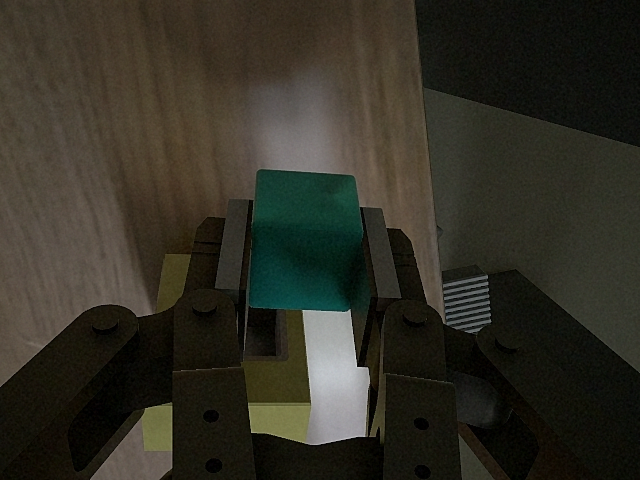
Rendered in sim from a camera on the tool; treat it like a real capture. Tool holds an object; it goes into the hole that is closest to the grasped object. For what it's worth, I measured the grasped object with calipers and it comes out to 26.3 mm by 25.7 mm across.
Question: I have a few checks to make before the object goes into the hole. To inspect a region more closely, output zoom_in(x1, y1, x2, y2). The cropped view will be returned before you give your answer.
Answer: zoom_in(90, 90, 480, 480)
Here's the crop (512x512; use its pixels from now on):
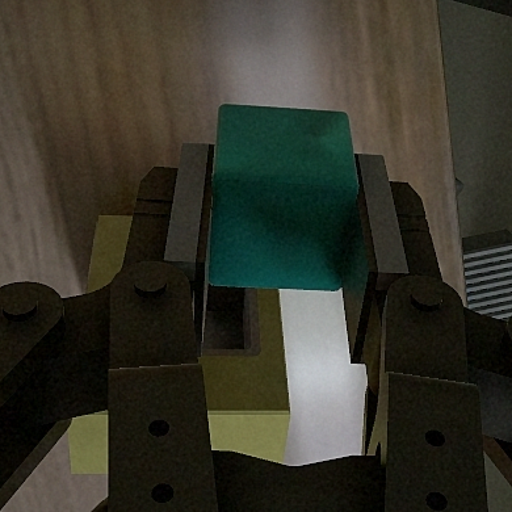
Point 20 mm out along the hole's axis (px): (191, 238)
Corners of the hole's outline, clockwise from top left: (131, 262), (247, 265), (251, 349), (122, 348)
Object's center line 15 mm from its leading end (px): (280, 190)
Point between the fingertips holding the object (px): (279, 205)
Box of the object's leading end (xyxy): [207, 207, 341, 294]
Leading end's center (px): (274, 248)
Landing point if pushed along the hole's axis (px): (263, 336)
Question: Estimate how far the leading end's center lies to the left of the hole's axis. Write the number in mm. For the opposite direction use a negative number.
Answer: -17.5
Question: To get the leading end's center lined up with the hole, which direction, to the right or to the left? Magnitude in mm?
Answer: 17.5 mm left
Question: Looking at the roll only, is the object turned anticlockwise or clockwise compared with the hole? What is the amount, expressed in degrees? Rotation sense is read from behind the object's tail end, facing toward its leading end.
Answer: 3.0° clockwise
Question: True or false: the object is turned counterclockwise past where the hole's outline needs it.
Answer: False
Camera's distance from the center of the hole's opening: 20.3 cm
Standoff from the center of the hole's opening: 26.5 mm
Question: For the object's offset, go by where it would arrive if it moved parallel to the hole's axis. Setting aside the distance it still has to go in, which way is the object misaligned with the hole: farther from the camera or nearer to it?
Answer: Nearer
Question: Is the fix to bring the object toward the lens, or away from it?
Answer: Away from the lens, 8.5 mm.
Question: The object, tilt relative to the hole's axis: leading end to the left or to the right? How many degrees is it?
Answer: 0.8° right
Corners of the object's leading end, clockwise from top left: (213, 207), (333, 213), (341, 294), (207, 288)
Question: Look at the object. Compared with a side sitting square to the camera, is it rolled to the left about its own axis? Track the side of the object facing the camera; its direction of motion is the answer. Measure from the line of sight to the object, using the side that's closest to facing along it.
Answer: No
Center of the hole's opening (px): (188, 304)
